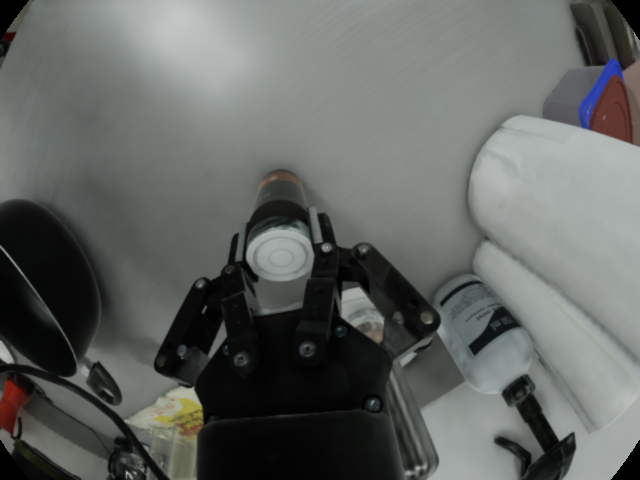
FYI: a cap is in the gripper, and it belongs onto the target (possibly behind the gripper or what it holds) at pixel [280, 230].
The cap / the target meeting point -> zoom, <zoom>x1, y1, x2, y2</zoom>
<zoom>210, 150, 350, 290</zoom>
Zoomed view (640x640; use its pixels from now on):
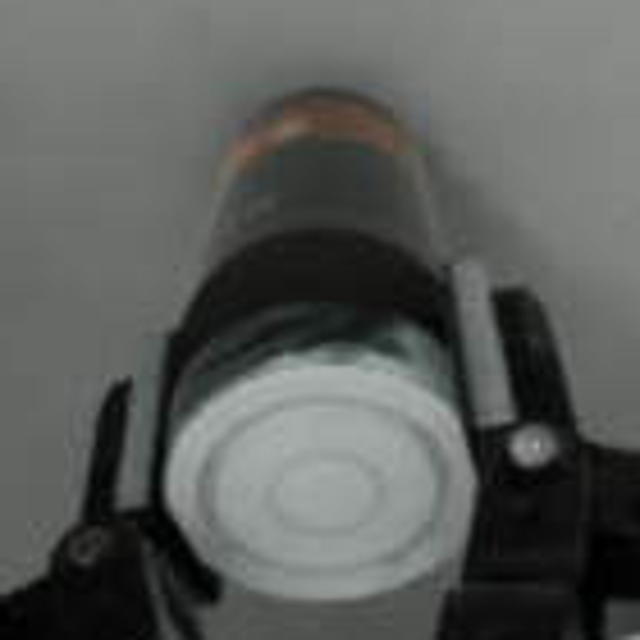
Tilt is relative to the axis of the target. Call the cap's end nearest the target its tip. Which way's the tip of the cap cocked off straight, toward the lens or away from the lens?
Toward
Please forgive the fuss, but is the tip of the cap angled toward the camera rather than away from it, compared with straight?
Yes
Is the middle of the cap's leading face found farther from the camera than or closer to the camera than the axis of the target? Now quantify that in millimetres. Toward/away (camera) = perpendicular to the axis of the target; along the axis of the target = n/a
Farther, 4.8 mm
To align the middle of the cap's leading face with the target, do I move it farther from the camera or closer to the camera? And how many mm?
Closer, 4.8 mm
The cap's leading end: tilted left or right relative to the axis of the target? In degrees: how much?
Left, 2°
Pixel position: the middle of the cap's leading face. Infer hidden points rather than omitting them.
(322, 427)
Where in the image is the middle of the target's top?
(321, 367)
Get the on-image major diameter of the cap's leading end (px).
304 px
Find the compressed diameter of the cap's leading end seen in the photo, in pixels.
227 px
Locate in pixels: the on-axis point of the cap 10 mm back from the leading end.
(325, 480)
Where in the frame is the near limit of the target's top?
(323, 226)
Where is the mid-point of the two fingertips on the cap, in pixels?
(326, 335)
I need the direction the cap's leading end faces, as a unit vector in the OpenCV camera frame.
[-0.15, -0.66, 0.74]
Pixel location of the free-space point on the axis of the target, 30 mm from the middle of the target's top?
(321, 482)
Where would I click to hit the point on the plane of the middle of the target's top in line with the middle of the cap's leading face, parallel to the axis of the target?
(322, 398)
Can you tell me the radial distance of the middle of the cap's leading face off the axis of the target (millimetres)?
4.8 mm
